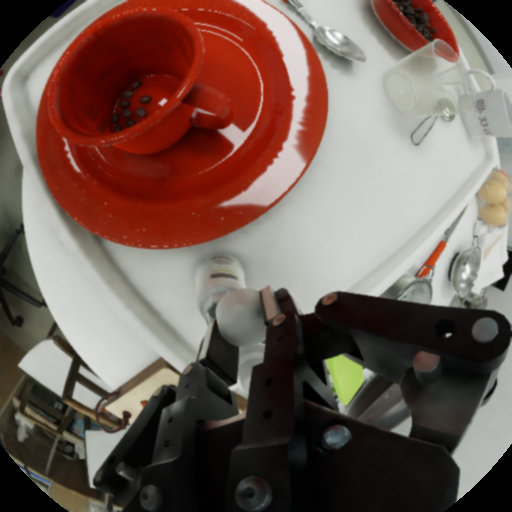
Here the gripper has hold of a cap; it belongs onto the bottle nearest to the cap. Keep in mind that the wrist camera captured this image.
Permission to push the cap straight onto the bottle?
No. Tilt the cap's back end 3 degrees right and 4 degrees towards the camera, pivoting on its leading end. Move the cap 11.9 mm left and 7.5 mm away from the camera. Then guide it straight on.
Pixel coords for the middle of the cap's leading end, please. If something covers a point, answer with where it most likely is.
(243, 312)
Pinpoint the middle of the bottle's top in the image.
(224, 316)
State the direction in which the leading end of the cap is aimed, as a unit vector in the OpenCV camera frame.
[-0.15, -0.38, 0.91]
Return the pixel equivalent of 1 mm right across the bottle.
1.6
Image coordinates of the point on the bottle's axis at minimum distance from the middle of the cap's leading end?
(226, 326)
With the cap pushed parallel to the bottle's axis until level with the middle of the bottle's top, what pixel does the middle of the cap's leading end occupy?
(241, 303)
